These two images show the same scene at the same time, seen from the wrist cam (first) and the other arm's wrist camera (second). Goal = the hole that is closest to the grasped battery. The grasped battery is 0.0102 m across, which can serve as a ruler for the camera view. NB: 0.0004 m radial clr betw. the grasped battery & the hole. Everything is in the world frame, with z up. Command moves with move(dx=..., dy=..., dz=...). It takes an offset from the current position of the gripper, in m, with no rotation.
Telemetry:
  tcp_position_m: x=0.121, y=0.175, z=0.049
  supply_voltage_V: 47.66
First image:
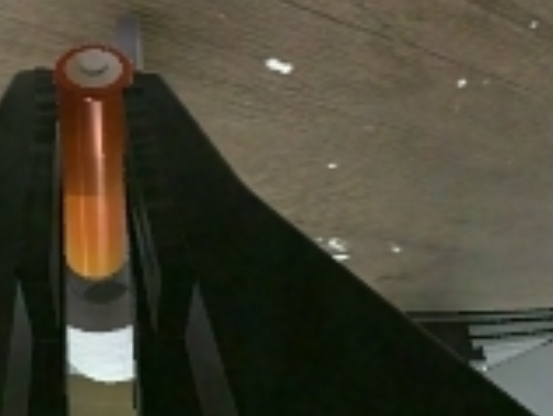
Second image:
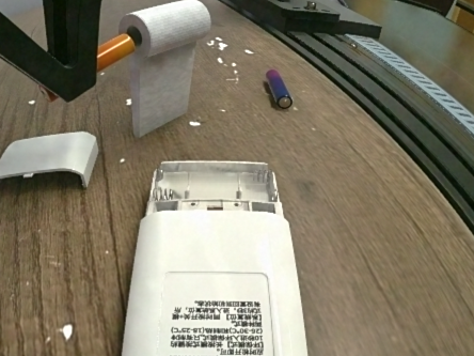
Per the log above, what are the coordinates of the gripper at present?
x=0.121, y=0.175, z=0.049
